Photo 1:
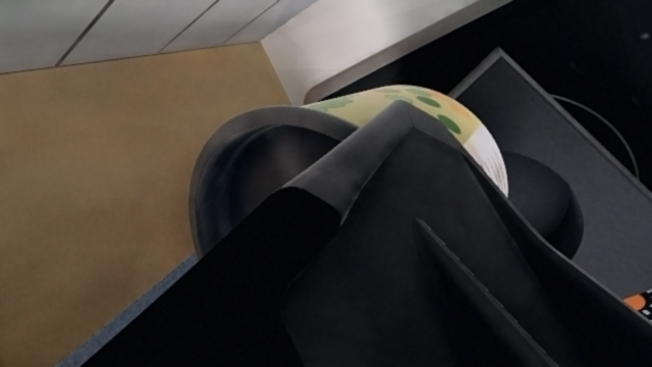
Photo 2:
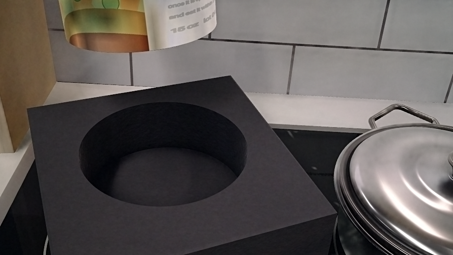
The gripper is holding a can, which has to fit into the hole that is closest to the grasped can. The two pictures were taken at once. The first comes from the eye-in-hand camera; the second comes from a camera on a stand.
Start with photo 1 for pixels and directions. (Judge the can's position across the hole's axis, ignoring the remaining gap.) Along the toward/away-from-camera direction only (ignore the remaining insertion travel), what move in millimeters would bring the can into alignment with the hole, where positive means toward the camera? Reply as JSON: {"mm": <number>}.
{"mm": -27.9}
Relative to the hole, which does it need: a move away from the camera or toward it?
away
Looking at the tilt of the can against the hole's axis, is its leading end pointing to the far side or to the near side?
far side
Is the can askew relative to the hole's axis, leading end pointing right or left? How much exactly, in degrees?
9° right
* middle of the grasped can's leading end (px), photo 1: x=398, y=185
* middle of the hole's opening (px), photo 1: x=483, y=226
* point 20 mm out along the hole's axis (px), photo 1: x=482, y=255
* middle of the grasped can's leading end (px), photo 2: x=142, y=27
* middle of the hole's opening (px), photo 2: x=164, y=147
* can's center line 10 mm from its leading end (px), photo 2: x=139, y=4
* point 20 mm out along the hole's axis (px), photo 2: x=163, y=105
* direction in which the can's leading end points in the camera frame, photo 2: [0.05, 0.88, 0.46]
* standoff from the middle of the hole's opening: 32.7 mm
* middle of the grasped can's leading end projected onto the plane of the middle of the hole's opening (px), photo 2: x=145, y=93
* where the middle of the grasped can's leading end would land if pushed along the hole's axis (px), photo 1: x=415, y=151
